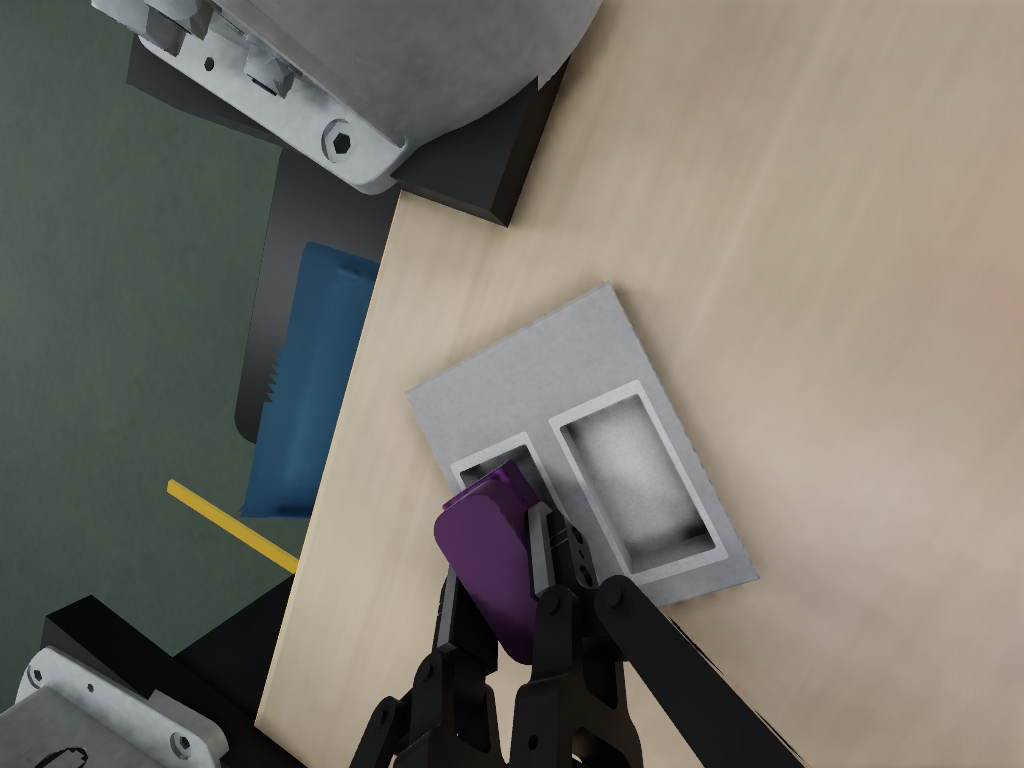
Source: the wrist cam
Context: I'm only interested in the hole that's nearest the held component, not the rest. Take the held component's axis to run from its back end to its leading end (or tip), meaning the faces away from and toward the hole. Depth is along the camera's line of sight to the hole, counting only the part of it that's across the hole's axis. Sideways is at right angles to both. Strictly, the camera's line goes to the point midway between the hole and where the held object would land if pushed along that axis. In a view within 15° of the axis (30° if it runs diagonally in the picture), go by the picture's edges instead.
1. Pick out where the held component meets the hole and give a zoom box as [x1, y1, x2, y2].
[290, 340, 660, 710]
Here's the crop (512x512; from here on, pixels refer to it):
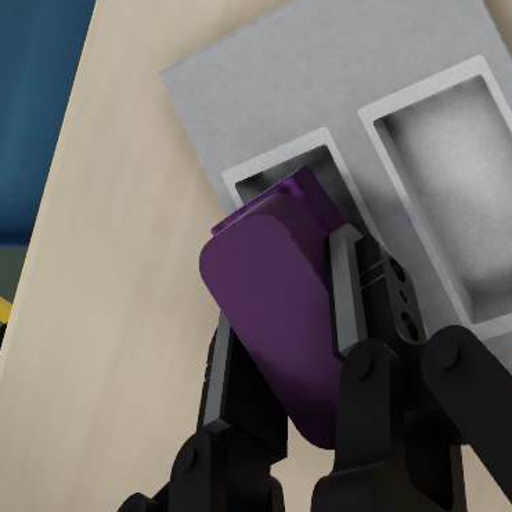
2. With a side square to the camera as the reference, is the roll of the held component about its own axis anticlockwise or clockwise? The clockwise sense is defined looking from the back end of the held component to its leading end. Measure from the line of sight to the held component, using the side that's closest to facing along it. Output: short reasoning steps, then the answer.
Across its leading end, its midline runs from (267, 188) to (386, 367)
Square to the camera, that would run from (241, 217) to (416, 340)
So it's rolled about 24° clockwise
Final answer: Clockwise
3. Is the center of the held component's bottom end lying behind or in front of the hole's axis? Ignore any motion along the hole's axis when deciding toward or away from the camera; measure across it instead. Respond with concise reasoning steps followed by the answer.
Leading end at (325, 276), hole at (325, 259)
Gap along the axis ≈ 2.6 mm
Pushed straight in, it lands at (327, 272)
Its miss has a component of 9.4 px away from the viewer
Scale that way ≈ 2.97 px/mm
Offset = 9.4 / 2.97 = 3.2 mm
Final answer: Behind
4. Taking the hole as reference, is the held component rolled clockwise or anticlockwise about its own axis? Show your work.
Across its leading end, its midline runs from (267, 188) to (386, 367)
Matched to the hole, that would run from (281, 181) to (371, 373)
So it's rolled about 10° anticlockwise
Final answer: Anticlockwise
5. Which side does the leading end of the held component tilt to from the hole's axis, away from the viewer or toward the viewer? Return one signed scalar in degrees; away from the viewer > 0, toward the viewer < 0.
2
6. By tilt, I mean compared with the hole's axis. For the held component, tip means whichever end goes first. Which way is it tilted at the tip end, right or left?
right
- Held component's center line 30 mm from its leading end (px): (294, 326)
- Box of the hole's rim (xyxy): [233, 142, 423, 371]
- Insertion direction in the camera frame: [0.28, -0.10, 0.96]
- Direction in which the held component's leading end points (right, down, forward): [0.29, -0.06, 0.96]
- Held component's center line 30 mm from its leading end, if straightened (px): (296, 331)
